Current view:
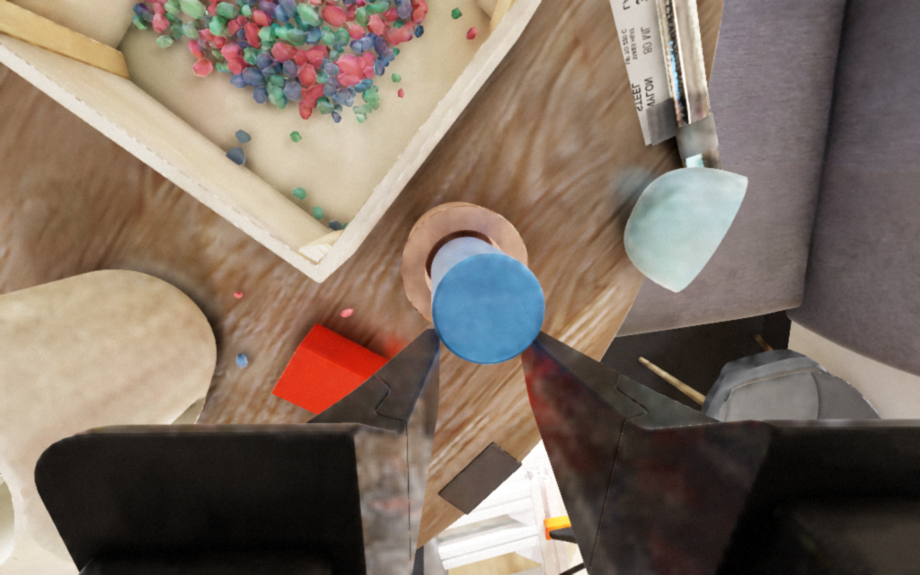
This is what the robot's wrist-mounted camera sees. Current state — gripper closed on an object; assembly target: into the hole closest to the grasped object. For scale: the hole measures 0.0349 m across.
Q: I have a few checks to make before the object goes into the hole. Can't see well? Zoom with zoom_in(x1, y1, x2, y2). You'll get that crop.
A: zoom_in(390, 200, 570, 380)
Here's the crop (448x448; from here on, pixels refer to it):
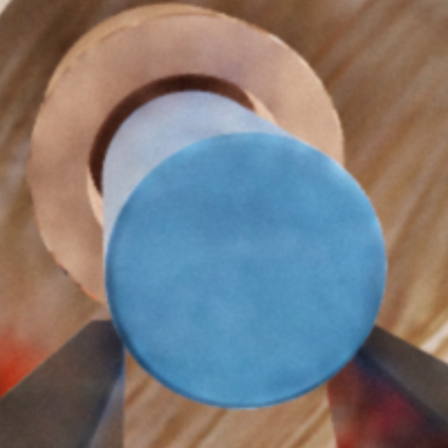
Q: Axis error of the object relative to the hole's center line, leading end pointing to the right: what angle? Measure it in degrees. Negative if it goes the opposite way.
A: 0
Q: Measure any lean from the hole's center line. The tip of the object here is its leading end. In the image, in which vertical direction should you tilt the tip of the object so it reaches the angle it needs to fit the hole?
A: Up
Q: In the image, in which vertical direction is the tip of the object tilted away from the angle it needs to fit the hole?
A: Down
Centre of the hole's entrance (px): (189, 176)
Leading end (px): (191, 179)
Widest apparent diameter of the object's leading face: 177 px
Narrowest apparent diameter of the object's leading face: 173 px
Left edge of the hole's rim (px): (86, 178)
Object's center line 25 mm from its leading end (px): (209, 208)
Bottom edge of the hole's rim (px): (188, 273)
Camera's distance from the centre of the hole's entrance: 15.6 cm
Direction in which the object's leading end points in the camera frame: [-0.08, -0.20, 0.98]
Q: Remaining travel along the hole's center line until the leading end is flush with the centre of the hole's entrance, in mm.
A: Unclear when looking along the axis: probably 1 to 18 mm. A look from the side would settle it.
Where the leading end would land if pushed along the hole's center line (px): (188, 174)
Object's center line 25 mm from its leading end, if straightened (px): (210, 219)
